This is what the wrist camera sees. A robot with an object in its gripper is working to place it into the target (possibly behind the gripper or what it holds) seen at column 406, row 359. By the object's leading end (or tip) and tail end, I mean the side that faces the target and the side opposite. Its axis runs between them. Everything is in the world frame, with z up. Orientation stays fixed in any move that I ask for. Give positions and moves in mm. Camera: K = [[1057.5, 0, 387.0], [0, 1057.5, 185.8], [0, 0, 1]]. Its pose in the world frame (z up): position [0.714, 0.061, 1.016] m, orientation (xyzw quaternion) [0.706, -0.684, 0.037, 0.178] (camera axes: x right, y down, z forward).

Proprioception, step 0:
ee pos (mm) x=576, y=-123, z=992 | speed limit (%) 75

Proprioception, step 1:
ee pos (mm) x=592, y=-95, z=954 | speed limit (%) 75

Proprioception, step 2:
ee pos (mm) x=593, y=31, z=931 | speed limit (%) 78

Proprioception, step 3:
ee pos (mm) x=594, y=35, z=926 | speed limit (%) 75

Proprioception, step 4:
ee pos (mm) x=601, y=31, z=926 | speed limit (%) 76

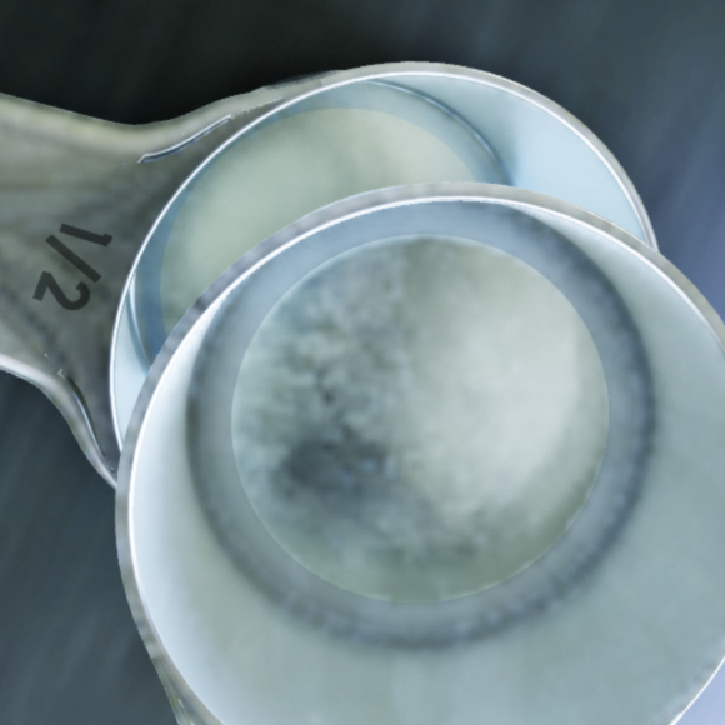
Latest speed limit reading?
76%
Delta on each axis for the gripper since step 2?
x=8, y=0, z=-5
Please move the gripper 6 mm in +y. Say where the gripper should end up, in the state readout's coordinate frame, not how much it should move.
x=601, y=37, z=926
